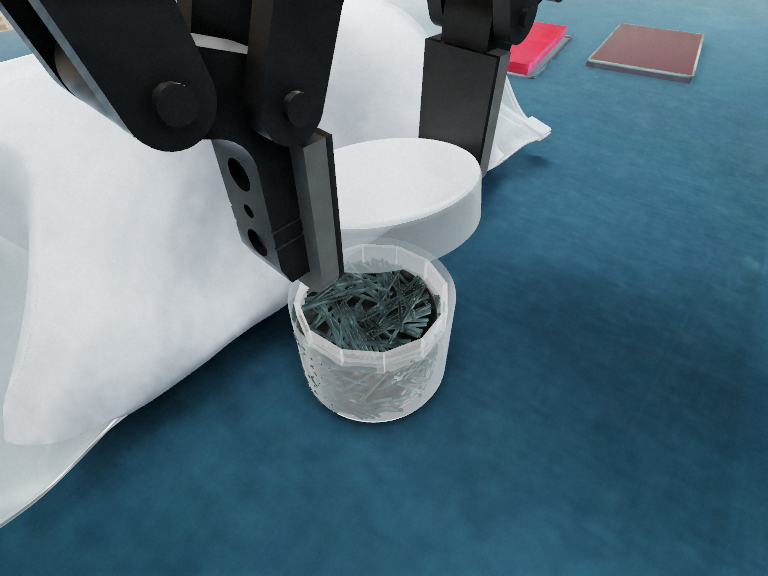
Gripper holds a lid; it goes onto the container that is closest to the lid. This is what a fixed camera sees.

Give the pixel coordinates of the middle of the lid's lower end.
(383, 215)

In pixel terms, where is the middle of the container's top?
(372, 293)

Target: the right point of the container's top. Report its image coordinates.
(448, 291)

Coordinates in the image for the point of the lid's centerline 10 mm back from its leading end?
(378, 182)

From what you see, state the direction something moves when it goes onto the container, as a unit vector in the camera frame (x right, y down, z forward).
[0.01, 0.70, 0.72]

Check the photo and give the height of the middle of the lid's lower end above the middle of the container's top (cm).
2.34 cm

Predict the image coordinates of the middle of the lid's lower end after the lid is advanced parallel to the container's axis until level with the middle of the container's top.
(384, 274)

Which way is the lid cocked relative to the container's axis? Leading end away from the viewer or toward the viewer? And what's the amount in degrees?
Toward, 7°

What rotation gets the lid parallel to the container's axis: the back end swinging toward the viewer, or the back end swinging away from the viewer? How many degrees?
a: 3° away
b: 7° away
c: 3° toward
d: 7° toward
d

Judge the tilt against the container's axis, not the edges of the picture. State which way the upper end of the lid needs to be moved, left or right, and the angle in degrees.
Right, 7 degrees

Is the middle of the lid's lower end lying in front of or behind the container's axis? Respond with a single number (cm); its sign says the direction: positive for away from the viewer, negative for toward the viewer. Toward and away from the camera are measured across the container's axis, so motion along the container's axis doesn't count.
0.81
